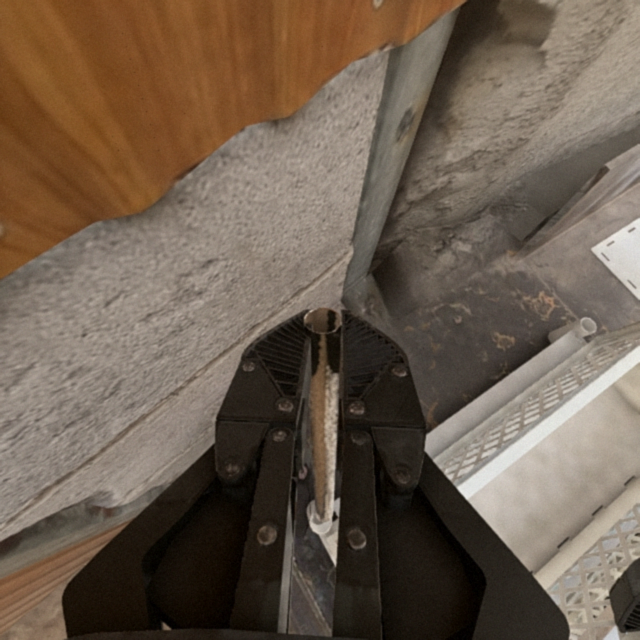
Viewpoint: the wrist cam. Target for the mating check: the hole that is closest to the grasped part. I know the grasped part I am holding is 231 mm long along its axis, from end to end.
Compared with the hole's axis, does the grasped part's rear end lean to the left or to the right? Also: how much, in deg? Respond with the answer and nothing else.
5.0 degrees left
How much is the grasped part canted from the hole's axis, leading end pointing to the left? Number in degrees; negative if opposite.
-5.0
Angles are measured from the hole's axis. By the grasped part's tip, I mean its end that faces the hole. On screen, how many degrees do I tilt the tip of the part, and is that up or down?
26.4°, up
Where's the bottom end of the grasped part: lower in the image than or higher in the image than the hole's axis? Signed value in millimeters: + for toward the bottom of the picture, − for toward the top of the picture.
-8.5
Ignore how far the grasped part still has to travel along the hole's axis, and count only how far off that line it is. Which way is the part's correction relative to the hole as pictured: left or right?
Left
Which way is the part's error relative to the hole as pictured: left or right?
Right
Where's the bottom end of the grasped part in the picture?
(324,512)
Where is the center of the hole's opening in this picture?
(320,521)
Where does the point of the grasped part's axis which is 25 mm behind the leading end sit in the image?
(324,502)
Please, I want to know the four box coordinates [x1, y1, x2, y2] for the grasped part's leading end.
[315, 502, 333, 522]
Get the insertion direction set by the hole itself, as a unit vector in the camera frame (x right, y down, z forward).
[-0.09, 0.35, 0.93]
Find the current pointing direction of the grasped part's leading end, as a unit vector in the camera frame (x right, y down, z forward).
[0.01, 0.73, 0.68]
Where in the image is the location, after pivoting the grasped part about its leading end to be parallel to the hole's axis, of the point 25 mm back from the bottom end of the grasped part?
(327,518)
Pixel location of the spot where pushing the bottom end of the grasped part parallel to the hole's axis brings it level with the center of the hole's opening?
(323,510)
